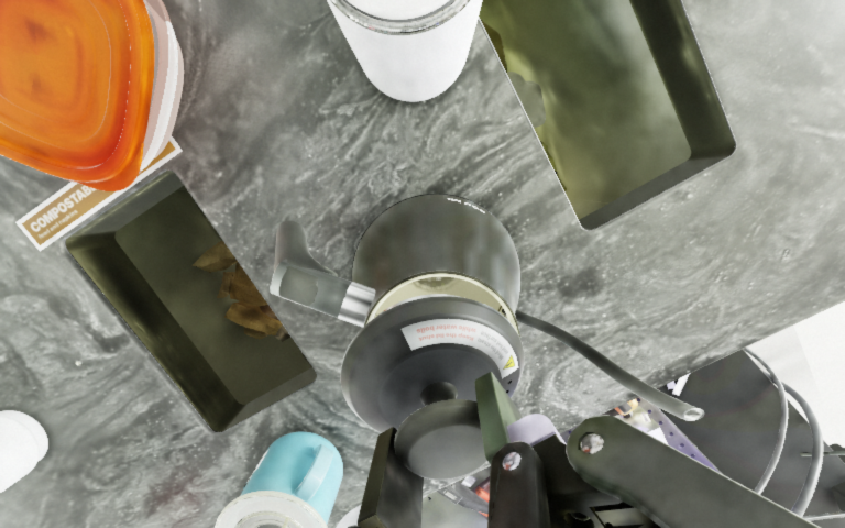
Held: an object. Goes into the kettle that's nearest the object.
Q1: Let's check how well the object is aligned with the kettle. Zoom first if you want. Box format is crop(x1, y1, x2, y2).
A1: crop(230, 160, 550, 480)
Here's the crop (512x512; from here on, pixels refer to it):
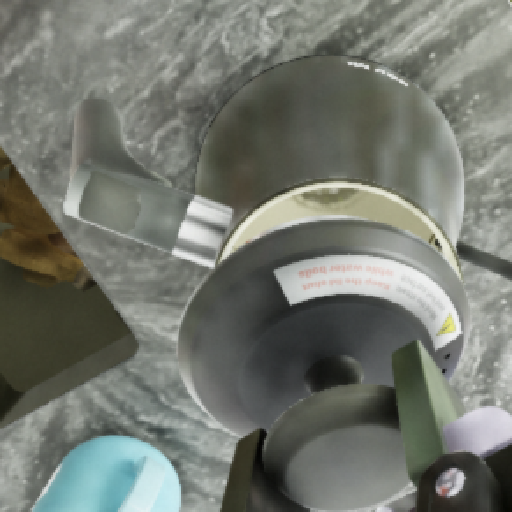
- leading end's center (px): [320, 314]
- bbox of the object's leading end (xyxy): [200, 213, 435, 396]
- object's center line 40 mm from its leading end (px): [347, 438]
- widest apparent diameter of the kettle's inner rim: 239 px
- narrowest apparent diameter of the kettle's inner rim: 219 px
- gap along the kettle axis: 14.1 mm
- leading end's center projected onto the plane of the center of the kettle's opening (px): [320, 292]
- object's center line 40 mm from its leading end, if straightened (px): [321, 401]
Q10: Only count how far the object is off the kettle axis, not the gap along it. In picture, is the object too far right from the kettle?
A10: No
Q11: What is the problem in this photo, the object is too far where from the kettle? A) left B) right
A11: A
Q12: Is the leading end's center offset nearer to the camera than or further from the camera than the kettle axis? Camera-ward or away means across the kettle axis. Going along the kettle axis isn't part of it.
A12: nearer
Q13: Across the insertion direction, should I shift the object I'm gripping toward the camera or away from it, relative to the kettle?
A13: I should shift it away from the camera.
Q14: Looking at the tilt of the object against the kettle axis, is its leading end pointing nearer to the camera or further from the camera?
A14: nearer
